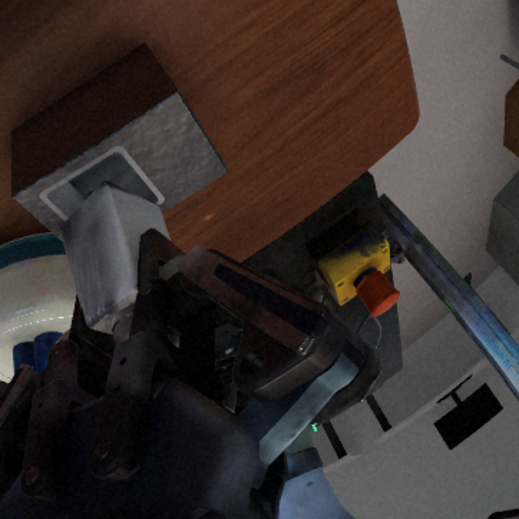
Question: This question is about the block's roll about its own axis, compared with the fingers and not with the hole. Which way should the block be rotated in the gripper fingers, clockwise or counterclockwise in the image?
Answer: Clockwise
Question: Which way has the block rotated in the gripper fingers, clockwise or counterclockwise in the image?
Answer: Counterclockwise
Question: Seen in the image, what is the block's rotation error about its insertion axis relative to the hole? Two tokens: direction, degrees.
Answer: anticlockwise 19
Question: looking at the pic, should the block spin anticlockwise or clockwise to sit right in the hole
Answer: clockwise
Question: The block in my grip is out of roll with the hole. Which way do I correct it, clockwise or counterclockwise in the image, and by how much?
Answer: Clockwise, by 19°.
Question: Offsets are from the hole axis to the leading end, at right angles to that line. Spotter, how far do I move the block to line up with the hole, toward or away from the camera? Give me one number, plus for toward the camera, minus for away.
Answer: +11.7 mm
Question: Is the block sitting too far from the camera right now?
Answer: Yes
